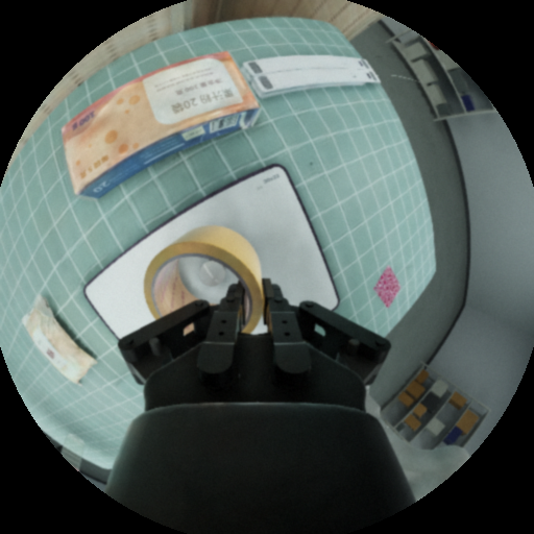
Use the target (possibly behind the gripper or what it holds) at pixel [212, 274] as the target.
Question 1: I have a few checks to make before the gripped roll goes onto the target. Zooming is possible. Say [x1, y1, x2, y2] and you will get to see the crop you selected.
[150, 210, 280, 340]
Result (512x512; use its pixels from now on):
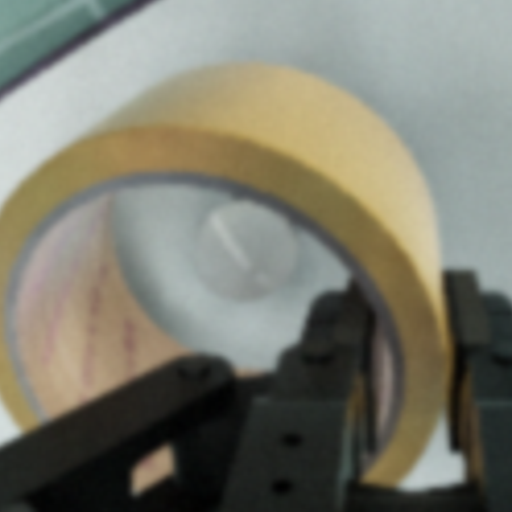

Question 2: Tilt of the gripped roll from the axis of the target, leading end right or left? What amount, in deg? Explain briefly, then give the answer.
Leading end at (249, 247)
30 mm back along its center line: (223, 305)
If it were straight, that would be at (255, 284)
The difference has a component of 35.1 px left
At about 4.59 px/mm, that's 35.1 / 4.59 = 7.6 mm
Its rear end leans asin(7.6 / 30) = 15° that way, so its leading end points right
Final answer: right, 15°

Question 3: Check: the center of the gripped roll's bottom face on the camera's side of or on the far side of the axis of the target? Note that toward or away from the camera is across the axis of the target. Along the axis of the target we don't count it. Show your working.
Leading end at (249, 247), target at (244, 255)
Gap along the axis ≈ 14.4 mm
Pushed straight on, it lands at (247, 233)
Its miss has a component of 21.3 px towards the camera
Scale that way ≈ 3.55 px/mm
Offset = 21.3 / 3.55 = 6.0 mm
Final answer: camera's side

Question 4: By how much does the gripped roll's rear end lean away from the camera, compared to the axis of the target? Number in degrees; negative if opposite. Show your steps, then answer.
Leading end at (249, 247)
30 mm back along its center line: (223, 305)
If it were straight, that would be at (255, 284)
The difference has a component of 18.2 px away from the camera
At about 4.37 px/mm, that's 18.2 / 4.37 = 4.2 mm
Its rear end leans asin(4.2 / 30) = 8° that way, so its leading end points towards the camera
Final answer: 8

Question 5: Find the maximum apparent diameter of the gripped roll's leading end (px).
369 px

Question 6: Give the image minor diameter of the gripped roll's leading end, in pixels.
329 px

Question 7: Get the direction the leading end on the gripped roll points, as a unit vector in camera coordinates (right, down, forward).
[-0.06, -0.39, 0.92]

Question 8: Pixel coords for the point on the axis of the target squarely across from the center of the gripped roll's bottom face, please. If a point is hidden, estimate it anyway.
(246, 270)
